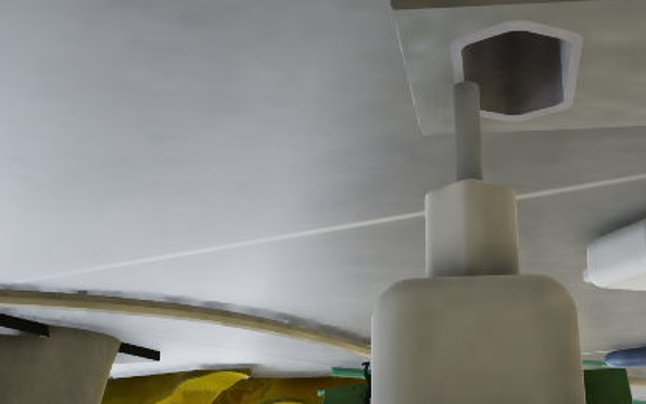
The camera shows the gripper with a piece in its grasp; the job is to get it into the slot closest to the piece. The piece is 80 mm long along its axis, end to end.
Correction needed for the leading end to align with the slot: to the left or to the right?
right

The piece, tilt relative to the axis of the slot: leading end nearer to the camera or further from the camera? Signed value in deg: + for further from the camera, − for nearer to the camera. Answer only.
6

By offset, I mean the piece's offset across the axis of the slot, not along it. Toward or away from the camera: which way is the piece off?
Away from the camera

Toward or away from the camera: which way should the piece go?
Toward the camera

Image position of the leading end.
(467, 112)

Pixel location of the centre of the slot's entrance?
(515, 77)

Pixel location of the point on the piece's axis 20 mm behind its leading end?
(472, 232)

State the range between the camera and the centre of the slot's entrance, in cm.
15.9 cm

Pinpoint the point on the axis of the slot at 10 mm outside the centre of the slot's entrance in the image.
(519, 139)

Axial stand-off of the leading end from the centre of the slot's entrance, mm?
1.8 mm

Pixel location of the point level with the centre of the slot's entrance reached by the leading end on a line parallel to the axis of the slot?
(467, 102)

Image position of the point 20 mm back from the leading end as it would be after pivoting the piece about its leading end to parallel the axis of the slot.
(471, 235)
